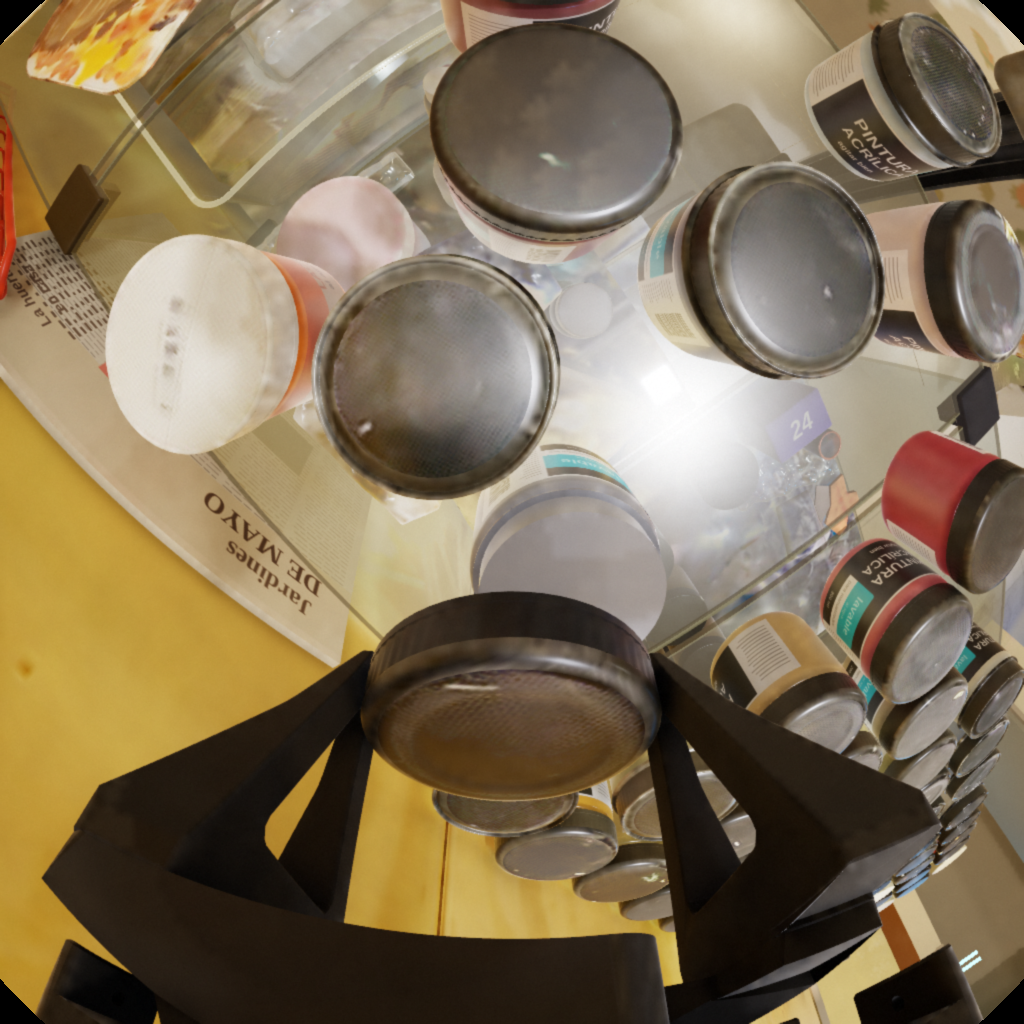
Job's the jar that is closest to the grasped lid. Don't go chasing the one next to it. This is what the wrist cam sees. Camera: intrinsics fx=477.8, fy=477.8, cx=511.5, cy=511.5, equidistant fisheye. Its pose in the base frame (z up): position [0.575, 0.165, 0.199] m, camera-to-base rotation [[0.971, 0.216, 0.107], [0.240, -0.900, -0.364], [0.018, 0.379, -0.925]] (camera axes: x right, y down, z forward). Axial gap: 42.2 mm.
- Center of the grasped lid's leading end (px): (511, 695)
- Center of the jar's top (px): (574, 600)
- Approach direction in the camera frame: [-0.02, -0.38, 0.93]
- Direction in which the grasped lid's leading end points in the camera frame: [-0.01, -0.54, 0.84]
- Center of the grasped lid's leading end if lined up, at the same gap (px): (596, 693)
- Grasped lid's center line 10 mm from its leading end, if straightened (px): (511, 725)
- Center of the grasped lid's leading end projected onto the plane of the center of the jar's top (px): (508, 601)

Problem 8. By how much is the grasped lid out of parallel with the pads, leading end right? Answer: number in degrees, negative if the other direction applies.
-1

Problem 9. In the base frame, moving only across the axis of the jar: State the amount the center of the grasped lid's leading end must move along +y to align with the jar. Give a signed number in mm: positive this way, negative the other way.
4.7

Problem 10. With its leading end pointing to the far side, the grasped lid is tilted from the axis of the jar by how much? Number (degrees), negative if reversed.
-10

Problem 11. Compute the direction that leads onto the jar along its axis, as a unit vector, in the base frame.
[0.00, 0.00, -1.00]

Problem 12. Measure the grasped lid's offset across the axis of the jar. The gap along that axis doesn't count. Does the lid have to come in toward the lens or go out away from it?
out

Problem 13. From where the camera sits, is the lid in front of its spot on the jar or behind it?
in front

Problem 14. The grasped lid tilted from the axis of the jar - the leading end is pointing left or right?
Right

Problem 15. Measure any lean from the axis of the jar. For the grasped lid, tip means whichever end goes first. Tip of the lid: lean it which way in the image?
Left

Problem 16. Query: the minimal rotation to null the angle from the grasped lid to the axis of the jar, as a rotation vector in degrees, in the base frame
[-10, -2, 0]
